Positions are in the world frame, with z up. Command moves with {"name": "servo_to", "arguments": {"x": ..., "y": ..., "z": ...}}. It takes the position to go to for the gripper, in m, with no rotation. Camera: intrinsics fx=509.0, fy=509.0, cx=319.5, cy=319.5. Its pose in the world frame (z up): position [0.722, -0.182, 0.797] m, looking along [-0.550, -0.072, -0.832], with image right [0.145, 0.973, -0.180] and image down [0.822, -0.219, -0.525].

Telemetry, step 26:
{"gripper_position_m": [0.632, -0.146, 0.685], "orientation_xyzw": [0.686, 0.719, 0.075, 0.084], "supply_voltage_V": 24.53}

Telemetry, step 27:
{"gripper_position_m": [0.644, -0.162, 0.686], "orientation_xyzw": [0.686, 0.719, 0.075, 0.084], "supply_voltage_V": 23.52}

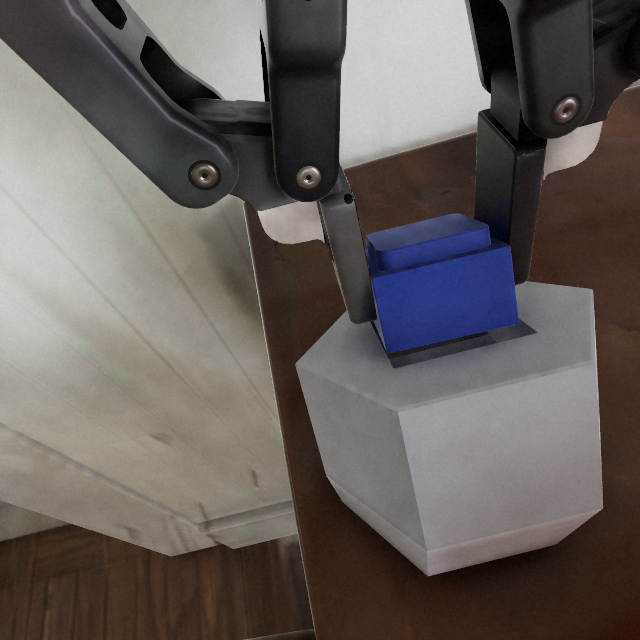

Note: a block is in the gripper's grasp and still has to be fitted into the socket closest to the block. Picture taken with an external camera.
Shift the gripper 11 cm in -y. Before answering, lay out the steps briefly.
Now at [0.644, -0.162, 0.686]
Move by [0.000, -0.110, 0.000]
x: 0.644 + 0.000 = 0.644
y: -0.162 - 0.110 = -0.272
z: 0.686 + 0.000 = 0.686
So: {"name": "servo_to", "arguments": {"x": 0.644, "y": -0.272, "z": 0.686}}
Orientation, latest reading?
[0.686, 0.719, 0.075, 0.084]
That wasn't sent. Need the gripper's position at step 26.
[0.632, -0.146, 0.685]
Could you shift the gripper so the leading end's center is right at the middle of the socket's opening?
{"name": "servo_to", "arguments": {"x": 0.646, "y": -0.161, "z": 0.685}}
